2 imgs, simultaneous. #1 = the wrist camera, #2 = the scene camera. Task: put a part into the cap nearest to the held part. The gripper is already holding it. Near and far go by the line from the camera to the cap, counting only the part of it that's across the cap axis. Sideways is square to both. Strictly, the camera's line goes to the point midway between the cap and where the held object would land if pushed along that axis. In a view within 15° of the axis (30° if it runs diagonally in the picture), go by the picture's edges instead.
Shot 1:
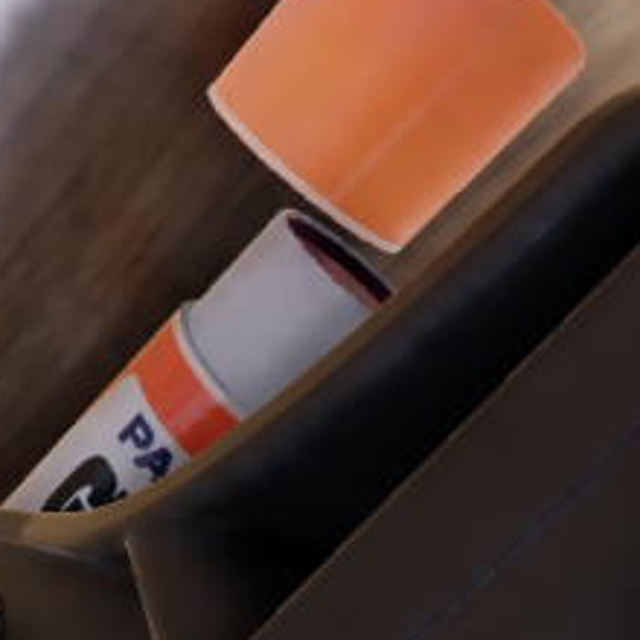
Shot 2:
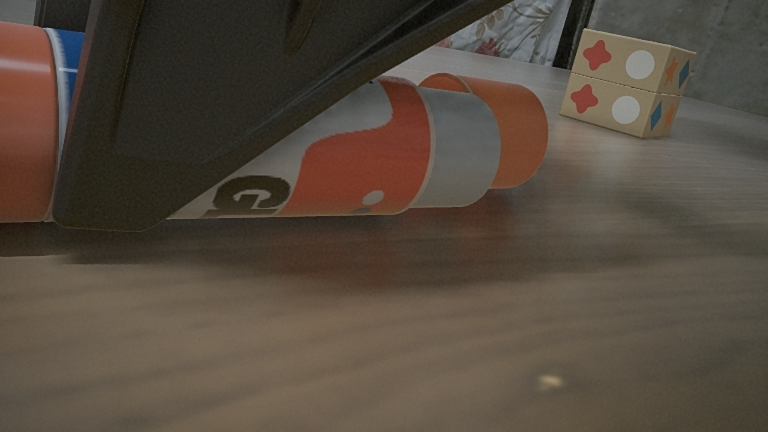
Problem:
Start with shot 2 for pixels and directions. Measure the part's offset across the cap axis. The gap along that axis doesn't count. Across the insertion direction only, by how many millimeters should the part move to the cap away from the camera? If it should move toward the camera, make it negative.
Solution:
+16 mm

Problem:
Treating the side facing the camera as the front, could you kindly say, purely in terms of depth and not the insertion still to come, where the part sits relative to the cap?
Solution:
In front of it

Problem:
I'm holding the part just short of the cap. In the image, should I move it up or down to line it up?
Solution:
up

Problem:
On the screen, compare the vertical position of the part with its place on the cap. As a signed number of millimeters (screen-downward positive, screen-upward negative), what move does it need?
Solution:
-4 mm

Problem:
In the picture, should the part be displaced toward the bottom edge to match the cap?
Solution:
No
